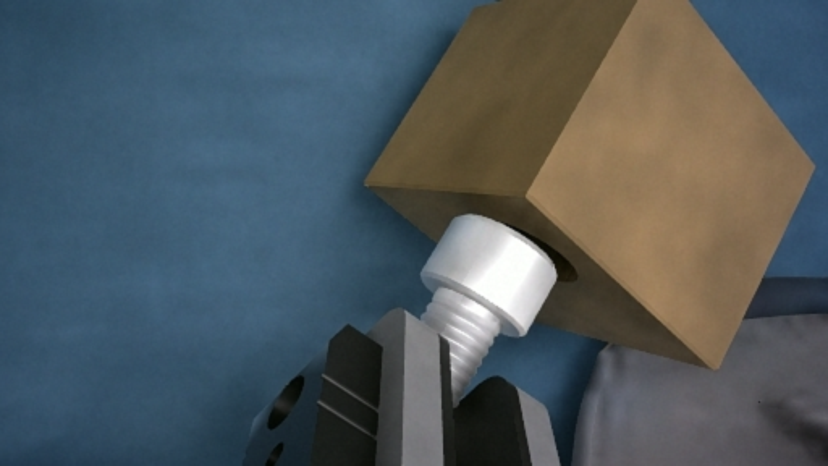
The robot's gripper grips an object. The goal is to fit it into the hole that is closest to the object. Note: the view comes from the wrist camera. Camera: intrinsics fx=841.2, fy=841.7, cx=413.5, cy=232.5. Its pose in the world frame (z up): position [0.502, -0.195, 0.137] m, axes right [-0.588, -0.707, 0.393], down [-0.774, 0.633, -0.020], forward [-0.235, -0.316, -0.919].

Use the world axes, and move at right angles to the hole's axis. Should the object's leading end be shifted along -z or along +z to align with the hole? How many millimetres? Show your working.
Move right ≈ 2.7 mm, along [-0.86, -0.26, 0.43]
Move farther from the camera ≈ 8.9 mm, along [-0.42, -0.13, -0.90]
z: 2.7 × 0.43 + 8.9 × -0.9 = -6.8 mm
Final answer: -z, 6.8 mm
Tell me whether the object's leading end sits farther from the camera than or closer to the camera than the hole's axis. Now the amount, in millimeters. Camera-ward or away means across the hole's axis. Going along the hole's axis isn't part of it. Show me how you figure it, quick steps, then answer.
Leading end at [507, 243], hole at [525, 251]
Gap along the axis ≈ 2.9 mm
Pushed straight in, it lands at [517, 225]
Its miss has a component of 18.5 px closer to the camera
Scale that way ≈ 2.09 px/mm
Offset = 18.5 / 2.09 = 8.9 mm
Final answer: closer, 8.9 mm
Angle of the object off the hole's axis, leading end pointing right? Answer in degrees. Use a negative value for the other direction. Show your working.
Leading end at [507, 243]
10 mm back along its center line: [470, 307]
If it were straight, that would be at [470, 307]
The difference has a component of 0.8 px left
At about 7.69 px/mm, that's 0.8 / 7.69 = 0.1 mm
Its rear end leans asin(0.1 / 10) = 1° that way, so its leading end points right
Final answer: 1
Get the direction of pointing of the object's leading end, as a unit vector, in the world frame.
[0.29, -0.96, 0.01]
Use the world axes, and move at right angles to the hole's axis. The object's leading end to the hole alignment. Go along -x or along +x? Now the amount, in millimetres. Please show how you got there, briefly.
Move right ≈ 2.7 mm, along [-0.86, -0.26, 0.43]
Move farther from the camera ≈ 8.9 mm, along [-0.42, -0.13, -0.90]
x: 2.7 × -0.86 + 8.9 × -0.42 = -6.1 mm
Final answer: -x, 6.1 mm
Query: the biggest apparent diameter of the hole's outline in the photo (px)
117 px
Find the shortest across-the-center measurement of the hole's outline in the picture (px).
33 px
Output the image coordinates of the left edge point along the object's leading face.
[455, 214]
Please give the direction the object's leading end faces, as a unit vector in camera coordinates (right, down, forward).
[0.51, -0.83, 0.23]
